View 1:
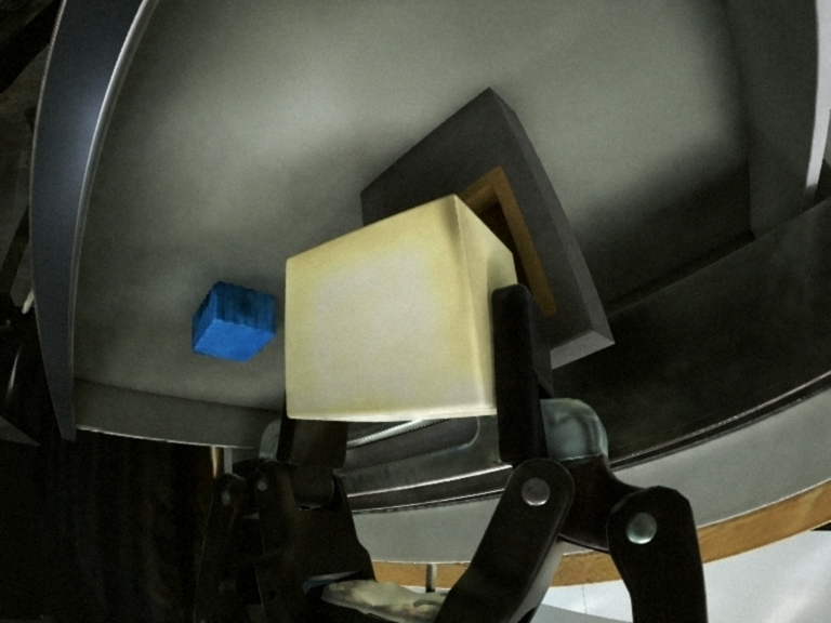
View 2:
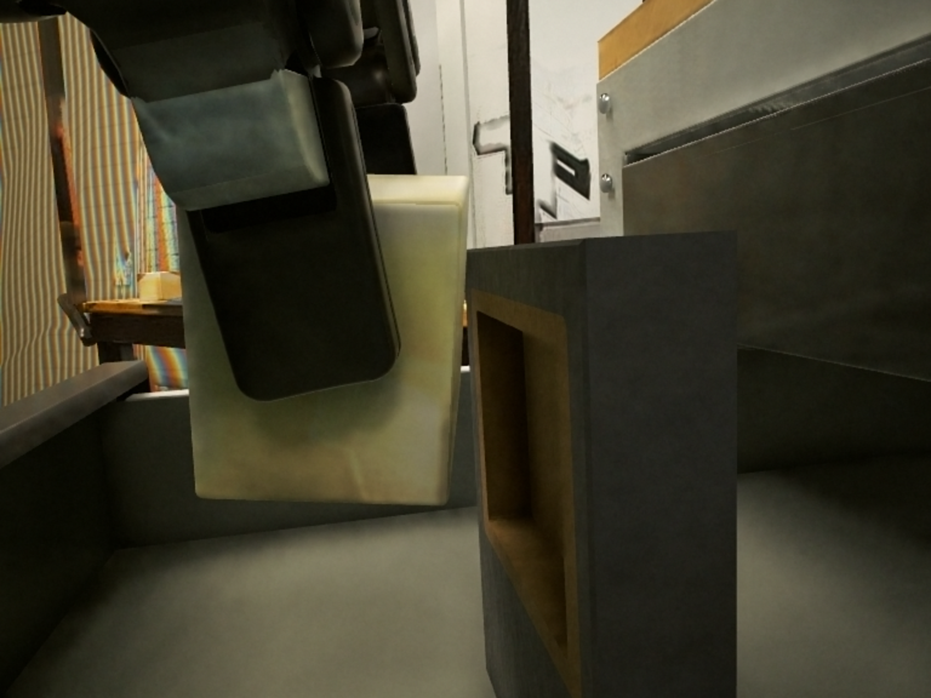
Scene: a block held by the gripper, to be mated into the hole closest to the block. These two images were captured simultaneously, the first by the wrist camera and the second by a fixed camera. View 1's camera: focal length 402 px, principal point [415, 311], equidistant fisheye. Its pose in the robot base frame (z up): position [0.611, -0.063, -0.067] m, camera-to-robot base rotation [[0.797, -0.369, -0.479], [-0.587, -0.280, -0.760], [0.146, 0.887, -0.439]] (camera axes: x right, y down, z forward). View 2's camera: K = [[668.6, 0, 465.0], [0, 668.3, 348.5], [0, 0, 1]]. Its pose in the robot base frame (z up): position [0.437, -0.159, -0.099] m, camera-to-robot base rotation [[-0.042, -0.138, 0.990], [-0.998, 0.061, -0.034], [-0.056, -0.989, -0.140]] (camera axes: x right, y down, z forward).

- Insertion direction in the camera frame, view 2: [0.98, -0.08, 0.17]

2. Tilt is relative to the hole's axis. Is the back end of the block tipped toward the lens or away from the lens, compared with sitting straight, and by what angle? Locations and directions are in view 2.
Away from the lens, 10.1°

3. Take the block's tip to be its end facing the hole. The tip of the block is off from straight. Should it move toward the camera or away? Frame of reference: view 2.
away
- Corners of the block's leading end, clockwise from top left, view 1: [367, 292], [515, 251], [537, 410], [373, 425]
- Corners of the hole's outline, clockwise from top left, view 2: [476, 310], [556, 340], [568, 662], [487, 519]
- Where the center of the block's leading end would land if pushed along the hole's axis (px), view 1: [458, 348]
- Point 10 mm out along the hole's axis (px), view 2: [460, 457]
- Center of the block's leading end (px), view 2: [461, 315]
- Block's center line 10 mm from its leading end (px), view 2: [405, 312]
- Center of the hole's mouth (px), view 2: [513, 452]
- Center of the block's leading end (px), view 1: [441, 343]

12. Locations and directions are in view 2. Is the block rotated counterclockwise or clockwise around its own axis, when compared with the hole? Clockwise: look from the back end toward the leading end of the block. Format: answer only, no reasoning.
Clockwise

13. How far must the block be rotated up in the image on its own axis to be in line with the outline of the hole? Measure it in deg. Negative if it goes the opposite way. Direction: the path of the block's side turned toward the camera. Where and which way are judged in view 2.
9.6
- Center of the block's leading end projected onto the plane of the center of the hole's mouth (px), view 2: [507, 312]
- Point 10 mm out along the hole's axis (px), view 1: [426, 268]

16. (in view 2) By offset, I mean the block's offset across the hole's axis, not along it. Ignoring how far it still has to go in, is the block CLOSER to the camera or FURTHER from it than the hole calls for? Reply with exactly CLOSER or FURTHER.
CLOSER

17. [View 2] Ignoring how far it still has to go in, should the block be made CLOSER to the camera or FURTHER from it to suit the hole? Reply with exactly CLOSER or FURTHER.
FURTHER
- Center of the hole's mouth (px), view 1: [445, 277]

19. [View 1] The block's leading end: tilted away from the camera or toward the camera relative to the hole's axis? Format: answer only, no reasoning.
Away

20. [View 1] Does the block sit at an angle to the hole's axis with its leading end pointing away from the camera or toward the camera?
Away
